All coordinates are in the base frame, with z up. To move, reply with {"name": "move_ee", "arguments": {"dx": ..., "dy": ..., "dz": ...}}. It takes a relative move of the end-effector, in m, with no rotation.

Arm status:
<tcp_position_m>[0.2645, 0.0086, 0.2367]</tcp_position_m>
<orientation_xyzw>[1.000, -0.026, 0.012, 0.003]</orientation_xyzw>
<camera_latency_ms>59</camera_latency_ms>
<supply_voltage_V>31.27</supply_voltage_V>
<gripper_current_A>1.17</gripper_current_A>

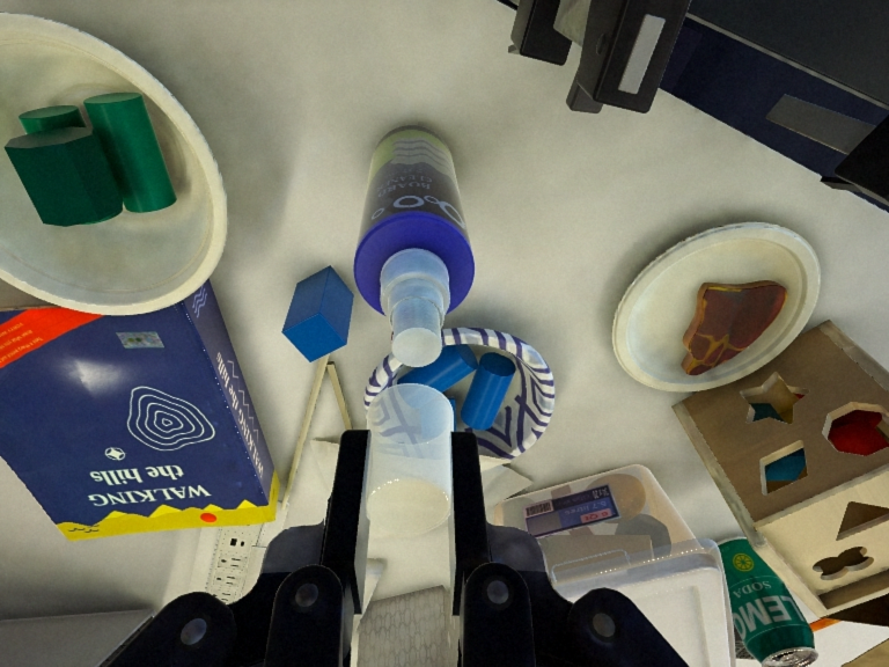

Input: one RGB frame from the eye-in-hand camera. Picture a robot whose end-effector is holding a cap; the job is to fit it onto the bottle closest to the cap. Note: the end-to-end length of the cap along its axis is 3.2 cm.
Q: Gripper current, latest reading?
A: 1.17 A

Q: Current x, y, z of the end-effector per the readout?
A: [0.2645, 0.0086, 0.2367]

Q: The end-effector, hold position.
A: {"name": "move_ee", "arguments": {"dx": 0.0000, "dy": 0.0000, "dz": 0.0000}}
